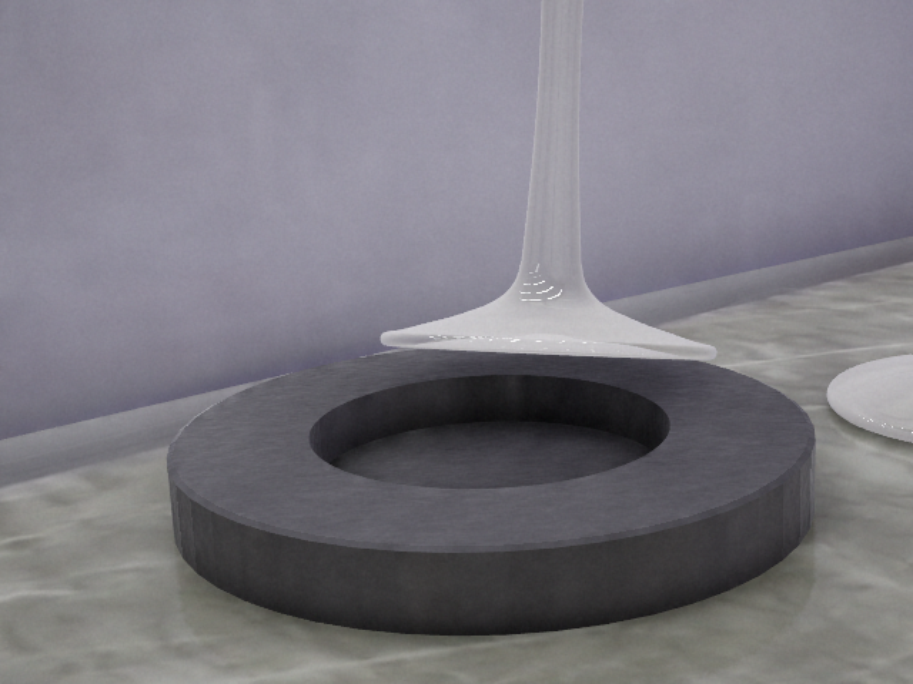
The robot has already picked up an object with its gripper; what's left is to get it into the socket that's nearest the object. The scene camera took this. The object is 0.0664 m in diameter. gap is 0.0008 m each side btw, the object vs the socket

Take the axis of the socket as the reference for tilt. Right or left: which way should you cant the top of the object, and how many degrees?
Left, 5 degrees
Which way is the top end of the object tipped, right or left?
It's tipped right.
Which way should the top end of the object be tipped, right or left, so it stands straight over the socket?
It should be tipped left.
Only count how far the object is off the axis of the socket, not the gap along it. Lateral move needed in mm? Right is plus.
-11.8 mm
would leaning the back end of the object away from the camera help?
no
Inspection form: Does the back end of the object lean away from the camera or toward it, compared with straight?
The back end leans 15° away from the camera.
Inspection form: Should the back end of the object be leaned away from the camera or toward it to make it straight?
The back end should be leaned 15° toward the camera.
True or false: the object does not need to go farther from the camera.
True
